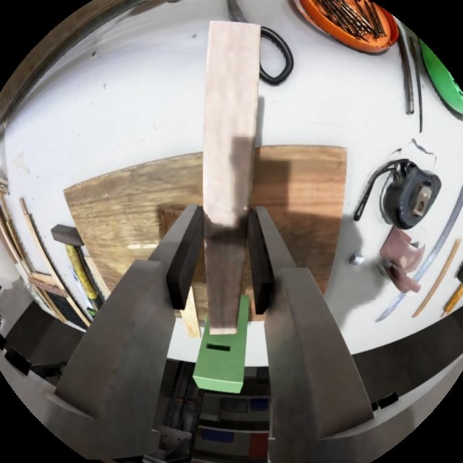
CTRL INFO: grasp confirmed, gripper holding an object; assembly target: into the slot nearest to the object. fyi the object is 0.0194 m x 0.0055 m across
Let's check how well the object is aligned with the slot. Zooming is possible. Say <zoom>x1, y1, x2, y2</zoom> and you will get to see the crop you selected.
<zoom>170, 280, 270, 380</zoom>
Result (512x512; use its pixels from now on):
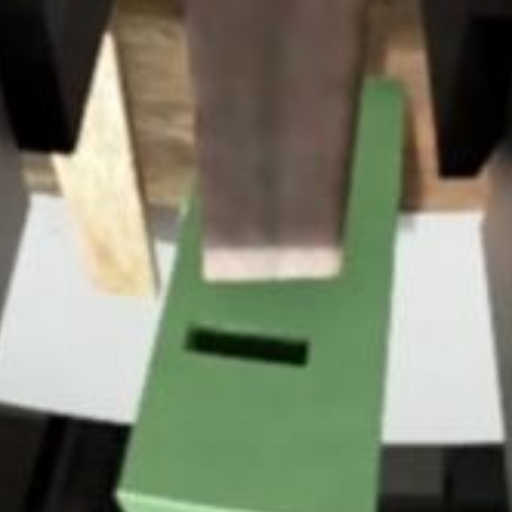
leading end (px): [271, 264]
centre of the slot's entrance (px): [246, 343]
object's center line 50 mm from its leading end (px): [277, 31]
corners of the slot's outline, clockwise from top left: [189, 318], [310, 334], [306, 367], [182, 350]
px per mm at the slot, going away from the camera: 5.2
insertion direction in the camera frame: [-0.03, 0.87, 0.49]
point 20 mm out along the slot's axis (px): [243, 288]
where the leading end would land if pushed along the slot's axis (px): [272, 333]
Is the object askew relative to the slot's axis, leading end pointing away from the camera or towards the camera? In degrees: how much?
towards, 1 deg
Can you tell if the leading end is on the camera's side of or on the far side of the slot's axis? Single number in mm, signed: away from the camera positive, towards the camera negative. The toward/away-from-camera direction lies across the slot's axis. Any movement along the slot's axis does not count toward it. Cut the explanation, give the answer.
1.8
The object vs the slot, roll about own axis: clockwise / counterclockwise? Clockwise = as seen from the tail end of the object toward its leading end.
counterclockwise
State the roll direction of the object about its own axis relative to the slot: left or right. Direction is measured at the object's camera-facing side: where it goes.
right
